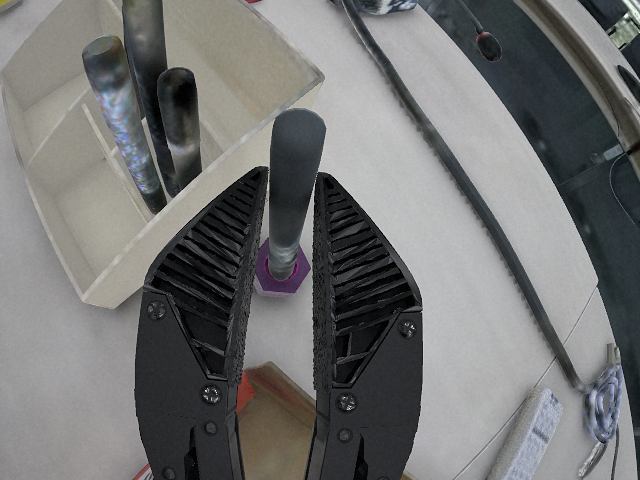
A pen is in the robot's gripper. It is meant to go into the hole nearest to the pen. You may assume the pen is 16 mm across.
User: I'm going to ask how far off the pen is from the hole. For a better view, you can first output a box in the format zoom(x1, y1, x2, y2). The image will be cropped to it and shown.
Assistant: zoom(240, 220, 340, 320)
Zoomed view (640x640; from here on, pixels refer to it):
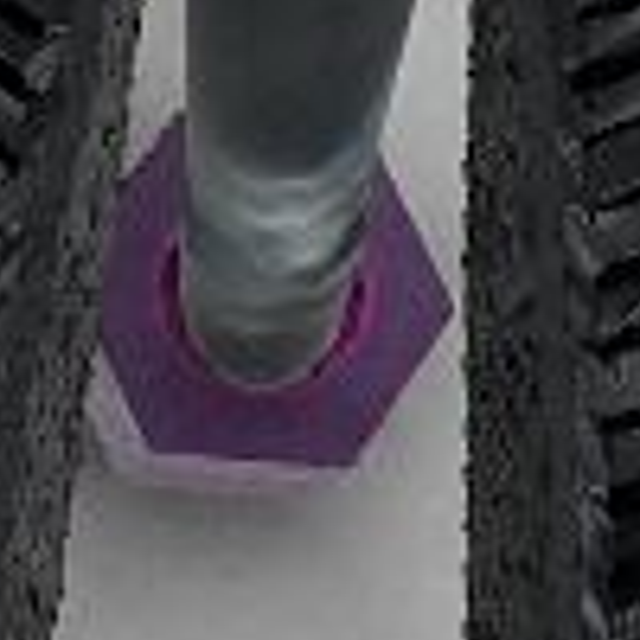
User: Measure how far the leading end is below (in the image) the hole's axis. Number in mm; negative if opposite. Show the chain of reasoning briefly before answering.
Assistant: Leading end at [261, 323], hole at [263, 287]
Gap along the axis ≈ 1.2 mm
Pushed straight in, it lands at [259, 326]
Its miss has a component of 39.0 px toward the bottom of the picture
Scale that way ≈ 9.55 px/mm
Offset = 39.0 / 9.55 = 4.1 mm
So: 4.1
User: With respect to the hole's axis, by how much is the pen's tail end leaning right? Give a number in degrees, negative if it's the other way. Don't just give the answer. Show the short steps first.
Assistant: Leading end at [261, 323]
50 mm back along its center line: [280, 163]
If it were straight, that would be at [367, 198]
The difference has a component of 87.1 px left
At about 12.46 px/mm, that's 87.1 / 12.46 = 7.0 mm
Its tail end leans asin(7.0 / 50) = 8° that way, so its leading end points right
So: -8
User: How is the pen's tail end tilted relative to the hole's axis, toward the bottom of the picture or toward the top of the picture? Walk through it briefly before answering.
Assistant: Leading end at [261, 323]
50 mm back along its center line: [280, 163]
If it were straight, that would be at [367, 198]
The difference has a component of 30.3 px toward the top of the picture
At about 12.21 px/mm, that's 30.3 / 12.21 = 2.5 mm
Its tail end leans asin(2.5 / 50) = 3° that way, so its leading end points toward the bottom of the picture
So: up
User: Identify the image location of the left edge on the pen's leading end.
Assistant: [189, 321]
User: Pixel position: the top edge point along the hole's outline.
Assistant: [266, 186]
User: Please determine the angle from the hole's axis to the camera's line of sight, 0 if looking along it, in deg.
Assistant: 16°
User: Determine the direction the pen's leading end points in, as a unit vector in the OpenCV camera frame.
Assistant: [-0.14, 0.34, 0.93]
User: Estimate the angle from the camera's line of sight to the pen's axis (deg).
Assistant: 15°
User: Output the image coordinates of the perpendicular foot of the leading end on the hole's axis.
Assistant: [265, 284]
